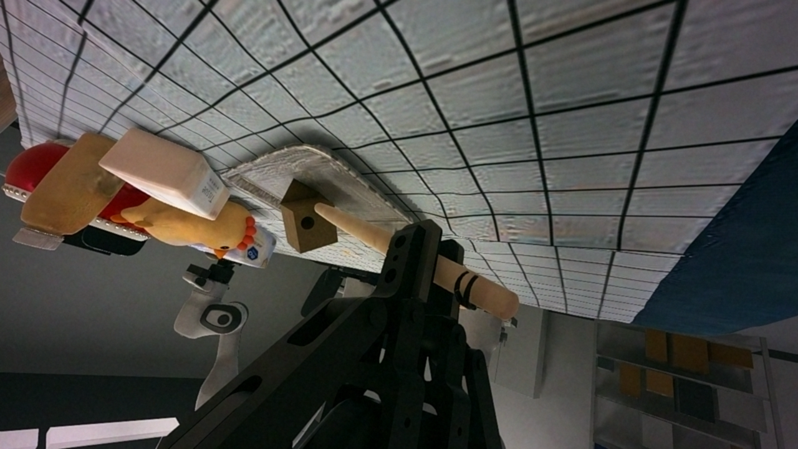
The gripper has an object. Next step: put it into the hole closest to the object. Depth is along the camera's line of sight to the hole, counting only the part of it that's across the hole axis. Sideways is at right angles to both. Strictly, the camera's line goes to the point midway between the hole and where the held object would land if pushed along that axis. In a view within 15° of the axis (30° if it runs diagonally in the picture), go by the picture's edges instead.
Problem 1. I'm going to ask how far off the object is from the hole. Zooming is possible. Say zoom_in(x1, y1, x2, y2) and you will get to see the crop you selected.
zoom_in(260, 170, 360, 270)
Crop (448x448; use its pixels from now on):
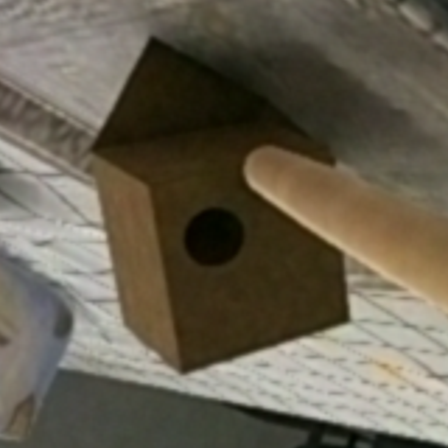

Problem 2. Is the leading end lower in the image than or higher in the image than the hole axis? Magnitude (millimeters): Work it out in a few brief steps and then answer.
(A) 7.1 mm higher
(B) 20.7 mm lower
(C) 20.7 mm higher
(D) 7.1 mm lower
Leading end at (267, 168), hole at (214, 236)
Gap along the axis ≈ 9.3 mm
Pushed straight in, it lands at (252, 161)
Its miss has a component of 84.1 px up in the image
Scale that way ≈ 4.06 px/mm
Offset = 84.1 / 4.06 = 20.7 mm
So: C

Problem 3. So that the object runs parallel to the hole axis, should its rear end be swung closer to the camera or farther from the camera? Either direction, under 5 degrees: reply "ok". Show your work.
Leading end at (267, 168)
50 mm back along its center line: (332, 201)
If it were straight, that would be at (367, 214)
The difference has a component of 34.4 px closer to the camera
At about 4.21 px/mm, that's 34.4 / 4.21 = 8.2 mm
Its rear end leans asin(8.2 / 50) = 9° that way, so its leading end points farther from the camera
So: Farther

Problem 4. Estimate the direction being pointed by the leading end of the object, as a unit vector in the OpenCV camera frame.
[-0.52, -0.19, 0.83]
